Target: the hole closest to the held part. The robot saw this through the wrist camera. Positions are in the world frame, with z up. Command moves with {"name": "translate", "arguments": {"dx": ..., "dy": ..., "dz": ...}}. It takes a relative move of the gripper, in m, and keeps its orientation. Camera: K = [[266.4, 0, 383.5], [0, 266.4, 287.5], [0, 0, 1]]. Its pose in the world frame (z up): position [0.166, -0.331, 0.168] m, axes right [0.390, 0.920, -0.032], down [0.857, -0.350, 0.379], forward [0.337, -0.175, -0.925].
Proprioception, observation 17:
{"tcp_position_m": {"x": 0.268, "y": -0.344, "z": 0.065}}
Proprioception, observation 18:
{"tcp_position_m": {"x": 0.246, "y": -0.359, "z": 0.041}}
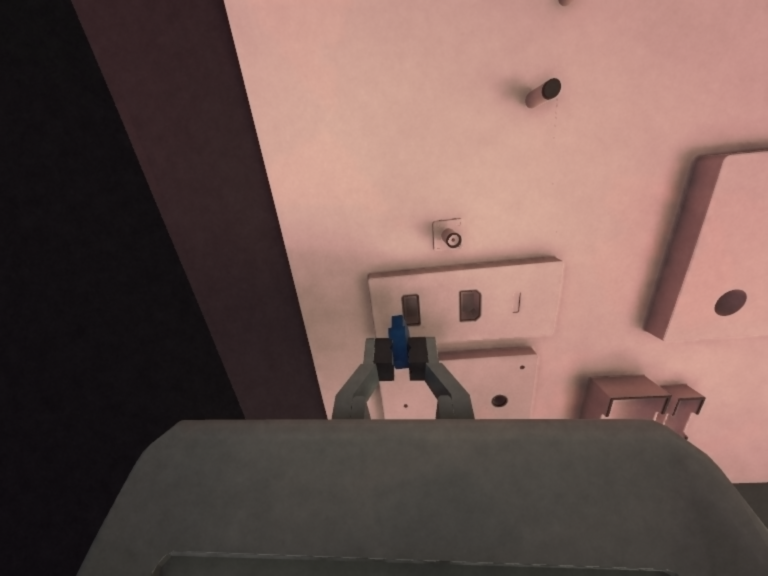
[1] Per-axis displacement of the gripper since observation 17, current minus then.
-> {"x": -0.022, "y": -0.015, "z": -0.024}

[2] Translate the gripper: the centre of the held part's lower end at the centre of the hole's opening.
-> {"name": "translate", "arguments": {"dx": 0.002, "dy": 0.007, "dz": -0.015}}
